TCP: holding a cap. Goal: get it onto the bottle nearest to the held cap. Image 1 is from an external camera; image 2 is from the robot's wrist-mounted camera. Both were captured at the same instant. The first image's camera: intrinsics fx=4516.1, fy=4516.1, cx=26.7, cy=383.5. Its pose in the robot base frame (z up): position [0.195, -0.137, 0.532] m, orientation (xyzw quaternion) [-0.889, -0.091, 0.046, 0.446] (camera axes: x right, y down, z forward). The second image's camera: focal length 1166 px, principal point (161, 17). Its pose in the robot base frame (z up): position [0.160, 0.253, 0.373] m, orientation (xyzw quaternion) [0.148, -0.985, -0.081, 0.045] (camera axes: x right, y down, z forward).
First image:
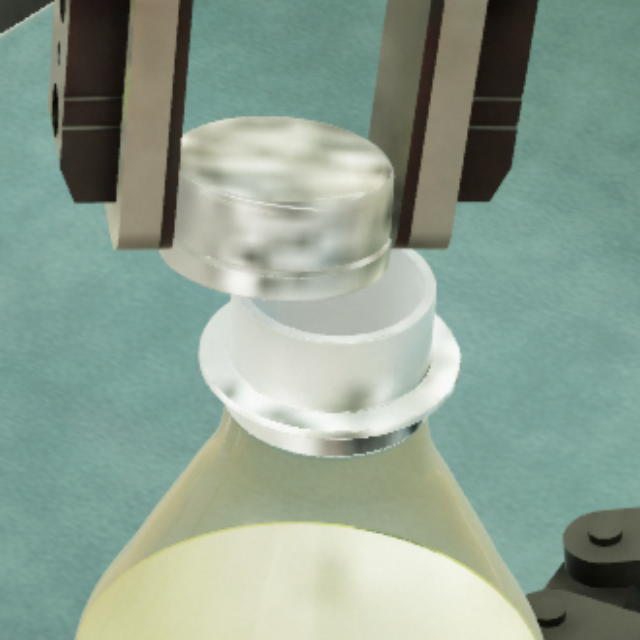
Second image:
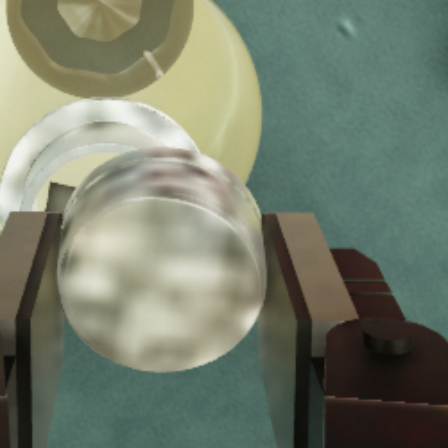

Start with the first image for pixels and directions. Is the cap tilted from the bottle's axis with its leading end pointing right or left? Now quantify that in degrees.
2° left
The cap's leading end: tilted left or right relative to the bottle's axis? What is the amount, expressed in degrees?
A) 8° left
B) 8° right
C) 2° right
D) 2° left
D
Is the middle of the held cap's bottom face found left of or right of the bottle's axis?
Left
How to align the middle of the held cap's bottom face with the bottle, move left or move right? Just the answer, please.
Right
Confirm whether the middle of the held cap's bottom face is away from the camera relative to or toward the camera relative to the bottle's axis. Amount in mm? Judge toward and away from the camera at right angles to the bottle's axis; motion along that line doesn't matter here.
1.3 mm toward
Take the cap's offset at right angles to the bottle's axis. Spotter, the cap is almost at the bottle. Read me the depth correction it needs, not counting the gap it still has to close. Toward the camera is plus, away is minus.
-1.3 mm
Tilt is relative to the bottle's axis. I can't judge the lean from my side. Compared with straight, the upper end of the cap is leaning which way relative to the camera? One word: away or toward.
away
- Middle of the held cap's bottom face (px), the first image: (273, 251)
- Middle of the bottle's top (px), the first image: (334, 280)
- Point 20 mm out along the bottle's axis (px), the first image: (340, 143)
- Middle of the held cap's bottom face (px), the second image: (161, 237)
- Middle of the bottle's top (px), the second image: (106, 226)
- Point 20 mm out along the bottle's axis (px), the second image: (109, 282)
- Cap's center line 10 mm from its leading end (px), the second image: (161, 277)
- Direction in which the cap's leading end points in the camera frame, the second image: [0.00, -0.34, 0.94]
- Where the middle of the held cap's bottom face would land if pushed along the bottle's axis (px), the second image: (159, 225)
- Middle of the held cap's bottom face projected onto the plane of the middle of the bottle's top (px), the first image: (272, 284)
